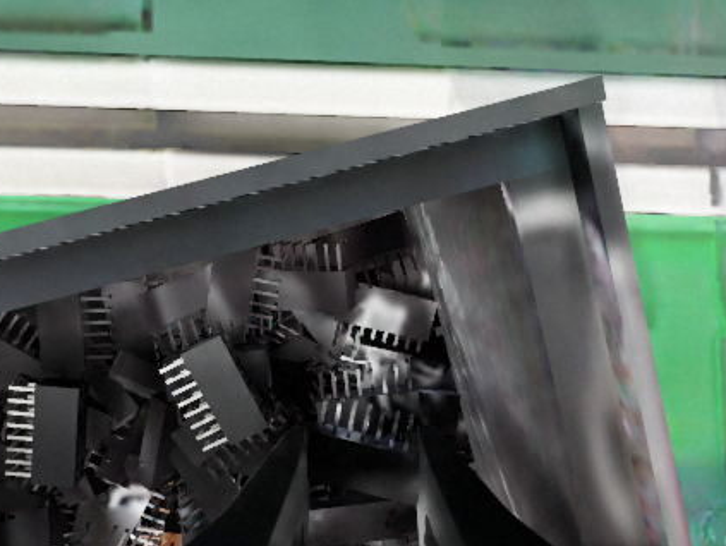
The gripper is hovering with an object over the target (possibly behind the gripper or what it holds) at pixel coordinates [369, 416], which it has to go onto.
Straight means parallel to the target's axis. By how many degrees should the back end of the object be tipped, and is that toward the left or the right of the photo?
8°, toward the right.
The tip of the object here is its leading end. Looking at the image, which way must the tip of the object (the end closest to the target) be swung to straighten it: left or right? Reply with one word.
left
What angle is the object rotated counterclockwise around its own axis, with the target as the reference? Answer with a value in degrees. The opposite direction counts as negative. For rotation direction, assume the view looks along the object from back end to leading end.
-18
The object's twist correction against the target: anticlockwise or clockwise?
The twist correction is anticlockwise.
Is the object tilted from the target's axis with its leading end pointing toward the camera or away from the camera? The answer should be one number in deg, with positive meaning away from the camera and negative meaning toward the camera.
+4
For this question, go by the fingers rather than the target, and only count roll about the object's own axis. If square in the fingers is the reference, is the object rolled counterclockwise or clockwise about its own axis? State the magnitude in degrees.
Clockwise, 12 degrees
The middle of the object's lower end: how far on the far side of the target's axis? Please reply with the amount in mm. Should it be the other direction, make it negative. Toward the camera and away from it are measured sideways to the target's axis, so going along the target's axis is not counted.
-0.2
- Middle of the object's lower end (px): (369, 442)
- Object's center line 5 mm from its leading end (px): (366, 453)
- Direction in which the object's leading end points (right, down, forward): [0.13, -0.08, 0.99]
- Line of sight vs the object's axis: 22 degrees
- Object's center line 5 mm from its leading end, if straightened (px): (371, 454)
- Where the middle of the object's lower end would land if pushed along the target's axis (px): (367, 416)
